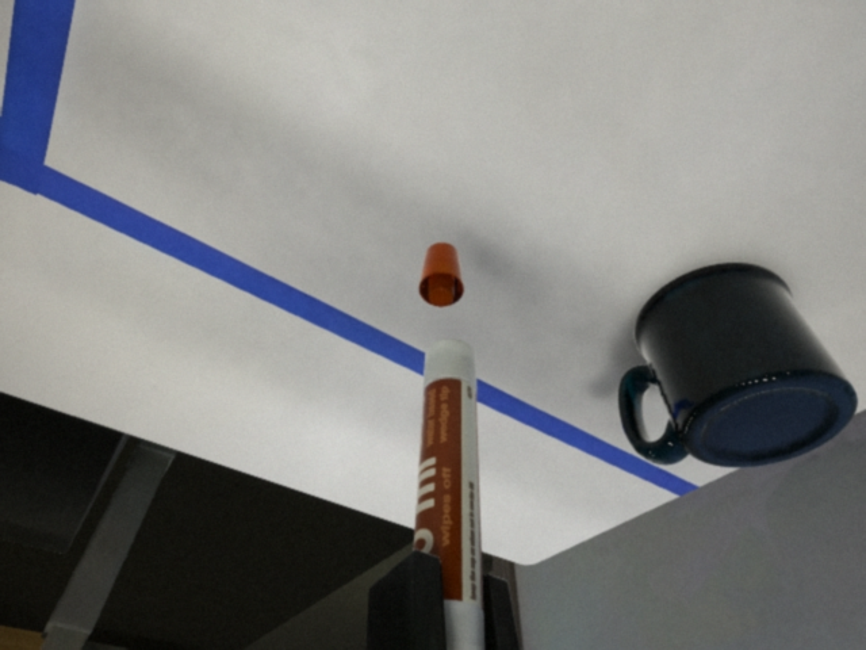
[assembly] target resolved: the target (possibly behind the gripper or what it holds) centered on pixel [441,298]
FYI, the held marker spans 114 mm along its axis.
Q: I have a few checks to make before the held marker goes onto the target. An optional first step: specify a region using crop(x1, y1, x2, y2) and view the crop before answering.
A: crop(360, 260, 560, 460)
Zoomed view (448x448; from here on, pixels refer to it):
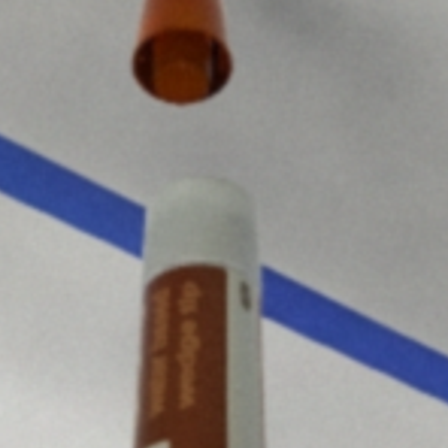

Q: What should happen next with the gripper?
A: Shift the held marker 3.6 mm to the left and 2.2 mm away from the viewer. Then slide it straight on.

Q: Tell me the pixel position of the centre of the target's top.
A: (181, 86)

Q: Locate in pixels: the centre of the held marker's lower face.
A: (202, 214)

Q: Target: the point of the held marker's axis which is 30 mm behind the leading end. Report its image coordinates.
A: (199, 376)

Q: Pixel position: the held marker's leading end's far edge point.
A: (201, 251)

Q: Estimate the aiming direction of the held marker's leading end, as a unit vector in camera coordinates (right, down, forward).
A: [0.04, -0.69, 0.72]

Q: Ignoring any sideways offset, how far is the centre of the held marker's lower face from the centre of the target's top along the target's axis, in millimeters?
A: 33.0 mm

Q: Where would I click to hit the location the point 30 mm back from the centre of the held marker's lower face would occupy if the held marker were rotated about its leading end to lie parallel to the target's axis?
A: (202, 376)

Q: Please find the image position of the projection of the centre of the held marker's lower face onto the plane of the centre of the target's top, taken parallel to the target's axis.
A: (202, 76)

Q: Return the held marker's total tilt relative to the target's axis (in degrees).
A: 1 degree
